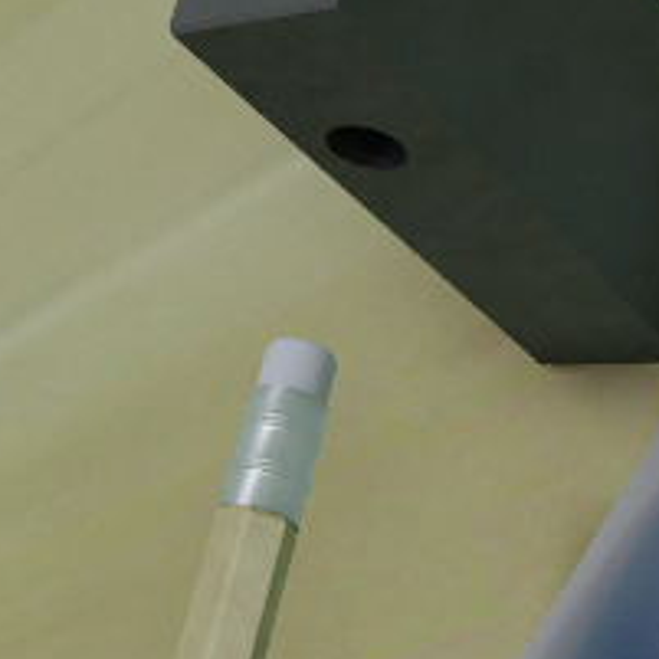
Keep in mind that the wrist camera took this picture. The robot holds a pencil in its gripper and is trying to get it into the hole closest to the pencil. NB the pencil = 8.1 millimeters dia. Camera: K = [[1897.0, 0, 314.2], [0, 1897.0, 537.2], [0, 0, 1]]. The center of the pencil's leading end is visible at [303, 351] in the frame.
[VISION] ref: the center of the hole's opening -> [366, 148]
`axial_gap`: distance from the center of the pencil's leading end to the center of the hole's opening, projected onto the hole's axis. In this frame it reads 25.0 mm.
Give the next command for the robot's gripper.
Swing the pencil's back end 3.7° away from the camera, pivoting on its leading end. Move the pencil 1 mm right and 5 mm away from the camera. Then guide it straight in.
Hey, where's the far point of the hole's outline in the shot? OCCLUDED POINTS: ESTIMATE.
[361, 166]
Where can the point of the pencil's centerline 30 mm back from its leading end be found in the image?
[225, 641]
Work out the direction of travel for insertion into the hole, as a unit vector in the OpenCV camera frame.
[0.25, -0.93, 0.26]
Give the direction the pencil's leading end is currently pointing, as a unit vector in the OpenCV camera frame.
[0.24, -0.92, 0.32]
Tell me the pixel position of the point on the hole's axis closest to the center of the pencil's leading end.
[305, 370]
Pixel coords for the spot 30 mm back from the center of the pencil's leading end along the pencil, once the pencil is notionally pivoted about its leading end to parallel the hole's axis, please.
[223, 646]
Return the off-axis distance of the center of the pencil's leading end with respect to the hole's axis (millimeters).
5 mm
